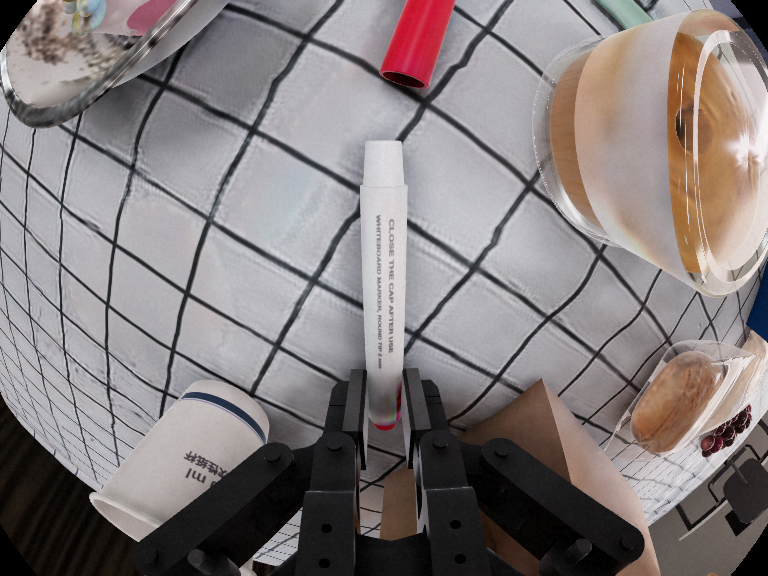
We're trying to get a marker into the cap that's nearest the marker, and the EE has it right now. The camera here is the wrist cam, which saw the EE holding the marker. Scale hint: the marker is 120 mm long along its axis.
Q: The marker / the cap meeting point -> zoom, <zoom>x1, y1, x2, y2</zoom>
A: <zoom>220, 50, 540, 370</zoom>
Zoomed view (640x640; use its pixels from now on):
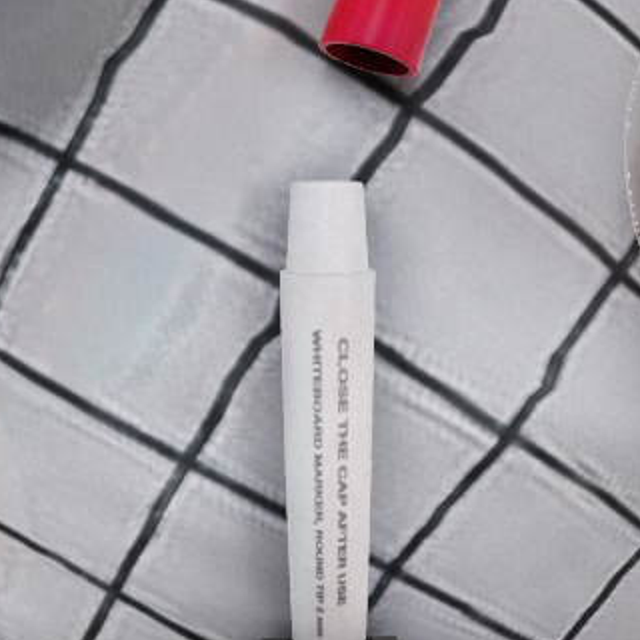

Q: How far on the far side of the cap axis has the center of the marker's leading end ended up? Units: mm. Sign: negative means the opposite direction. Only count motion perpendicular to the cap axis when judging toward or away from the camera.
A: -0.3

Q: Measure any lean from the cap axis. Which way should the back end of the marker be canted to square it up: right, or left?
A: It should be canted left.

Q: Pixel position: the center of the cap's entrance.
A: (367, 59)

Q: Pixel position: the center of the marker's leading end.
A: (327, 182)

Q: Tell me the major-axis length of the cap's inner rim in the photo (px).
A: 87 px

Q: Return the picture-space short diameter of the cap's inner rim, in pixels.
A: 20 px

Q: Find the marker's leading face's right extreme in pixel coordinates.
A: (363, 182)

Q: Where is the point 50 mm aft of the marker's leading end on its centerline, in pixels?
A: (328, 478)

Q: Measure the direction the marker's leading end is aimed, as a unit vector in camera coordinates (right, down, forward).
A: [0.00, -0.91, -0.41]

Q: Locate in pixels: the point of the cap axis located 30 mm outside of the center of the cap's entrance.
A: (311, 235)

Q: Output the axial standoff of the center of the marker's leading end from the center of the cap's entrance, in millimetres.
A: 21.1 mm

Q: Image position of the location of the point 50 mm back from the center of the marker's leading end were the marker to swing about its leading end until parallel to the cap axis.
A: (244, 467)

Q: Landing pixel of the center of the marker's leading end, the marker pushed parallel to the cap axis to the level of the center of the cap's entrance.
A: (366, 59)

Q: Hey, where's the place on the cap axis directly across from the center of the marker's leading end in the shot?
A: (327, 182)
